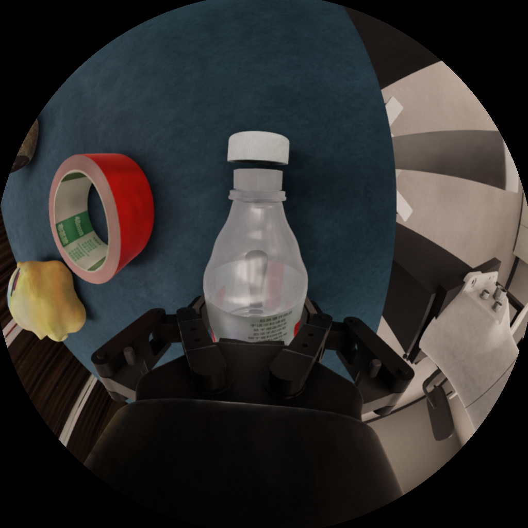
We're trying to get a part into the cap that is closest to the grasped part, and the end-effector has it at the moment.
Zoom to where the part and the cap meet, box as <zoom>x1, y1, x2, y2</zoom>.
<zoom>170, 140, 370, 340</zoom>
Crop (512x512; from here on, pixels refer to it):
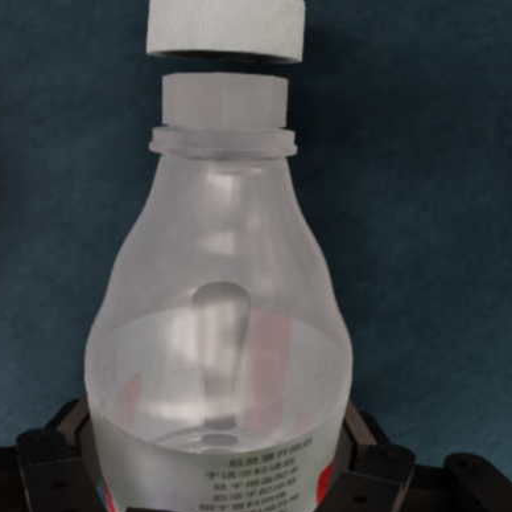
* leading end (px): x=225, y=75
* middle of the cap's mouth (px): x=224, y=55
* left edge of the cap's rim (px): x=156, y=54
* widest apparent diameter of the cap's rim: 136 px
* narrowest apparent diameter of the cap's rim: 9 px
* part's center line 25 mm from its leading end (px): x=221, y=188
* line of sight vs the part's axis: 87 degrees
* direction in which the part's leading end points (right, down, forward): [0.04, -0.90, -0.44]
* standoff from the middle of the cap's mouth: 4.2 mm
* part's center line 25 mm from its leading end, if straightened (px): x=218, y=188
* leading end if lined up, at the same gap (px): x=222, y=75
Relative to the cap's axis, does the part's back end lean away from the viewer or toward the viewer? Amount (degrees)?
1 degree toward
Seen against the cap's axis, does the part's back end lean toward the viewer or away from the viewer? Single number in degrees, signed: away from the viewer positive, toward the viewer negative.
-1
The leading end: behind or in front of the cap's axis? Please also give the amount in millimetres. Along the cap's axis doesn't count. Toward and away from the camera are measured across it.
Can't tell exactly from this view: somewhere between 13.0 mm in front and 5.0 mm behind. A closer look or another angle would help.
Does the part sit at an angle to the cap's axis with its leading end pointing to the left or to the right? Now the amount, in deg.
1 degree left
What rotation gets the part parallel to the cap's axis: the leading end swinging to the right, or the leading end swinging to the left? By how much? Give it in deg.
1 degree right
